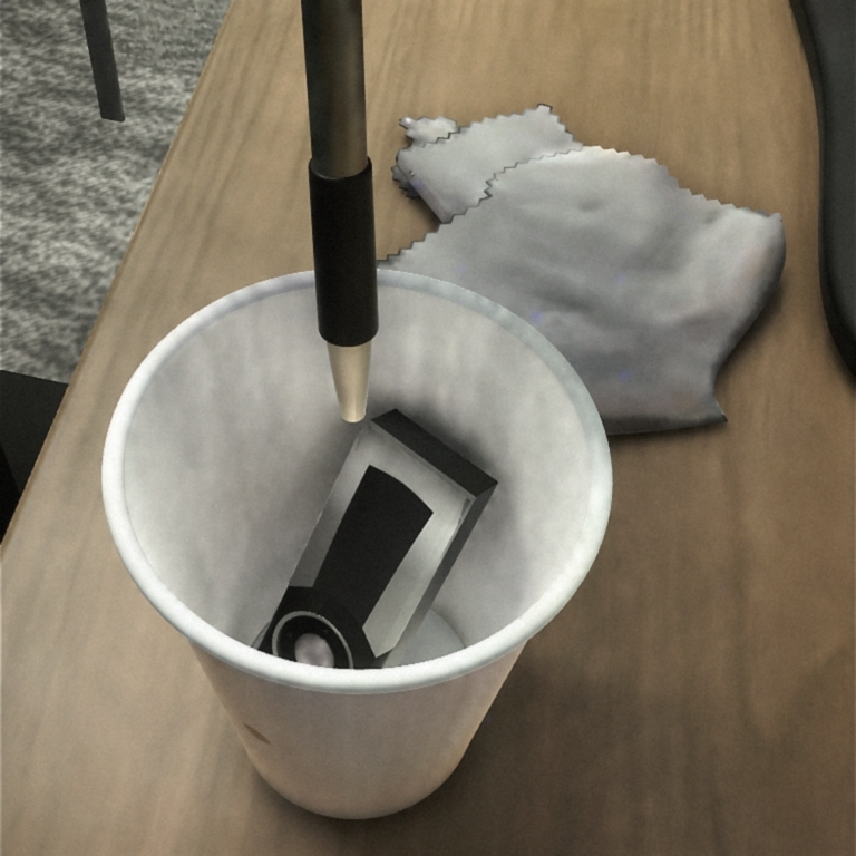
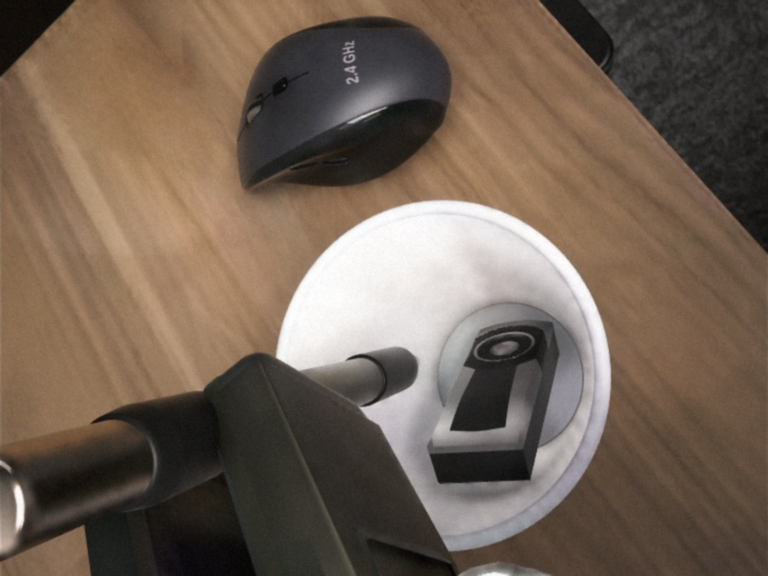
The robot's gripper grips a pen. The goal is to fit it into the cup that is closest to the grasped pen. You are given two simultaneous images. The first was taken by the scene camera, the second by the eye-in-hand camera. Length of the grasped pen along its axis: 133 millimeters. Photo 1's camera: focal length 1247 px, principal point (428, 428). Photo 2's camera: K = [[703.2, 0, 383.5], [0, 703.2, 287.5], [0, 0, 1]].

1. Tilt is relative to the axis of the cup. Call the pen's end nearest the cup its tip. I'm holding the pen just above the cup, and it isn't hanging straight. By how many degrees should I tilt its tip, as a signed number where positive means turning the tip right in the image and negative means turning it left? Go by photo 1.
-3°
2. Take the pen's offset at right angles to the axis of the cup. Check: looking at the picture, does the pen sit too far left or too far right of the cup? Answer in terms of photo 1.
Too far left
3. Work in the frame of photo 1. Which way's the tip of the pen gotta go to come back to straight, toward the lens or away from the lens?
Away
